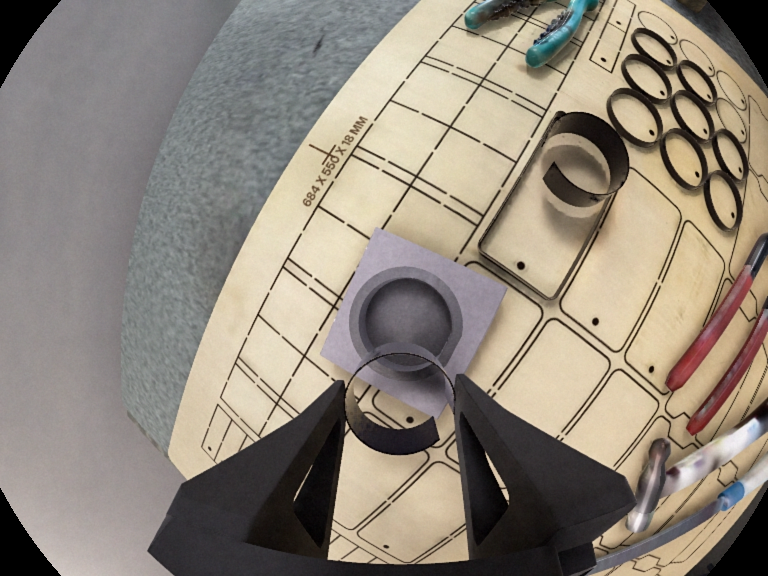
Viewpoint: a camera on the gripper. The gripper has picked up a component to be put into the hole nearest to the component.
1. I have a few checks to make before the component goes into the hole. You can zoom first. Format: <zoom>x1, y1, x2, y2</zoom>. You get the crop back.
<zoom>190, 150, 550, 510</zoom>
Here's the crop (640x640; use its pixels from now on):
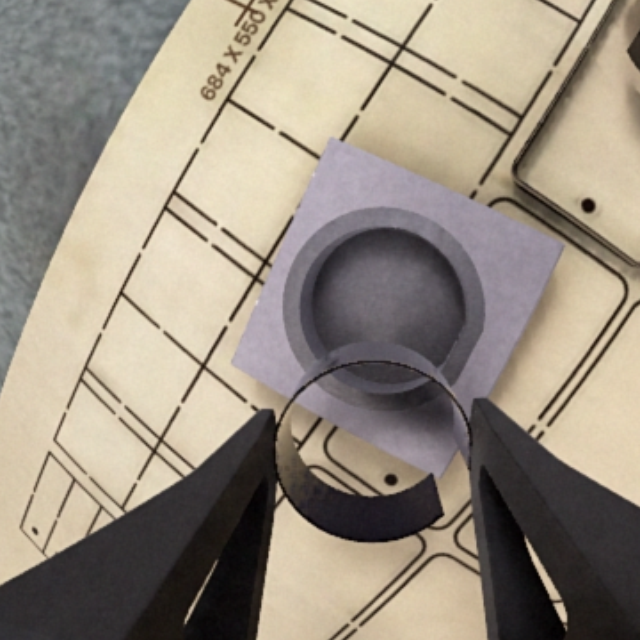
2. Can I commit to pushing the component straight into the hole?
No. Tilt the component's rear end 12.6 deg to the left, pivoting on its leading end. Shift the component 1.0 mm to the left and 27.6 mm toward the top of the picture. Then slide it straight in.
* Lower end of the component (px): (372, 423)
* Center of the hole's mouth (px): (379, 311)
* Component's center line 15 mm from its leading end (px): (372, 444)
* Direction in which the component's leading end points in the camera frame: [0.05, 0.01, 1.00]
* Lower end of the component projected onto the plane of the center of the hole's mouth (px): (382, 408)
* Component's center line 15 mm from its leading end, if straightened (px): (358, 444)
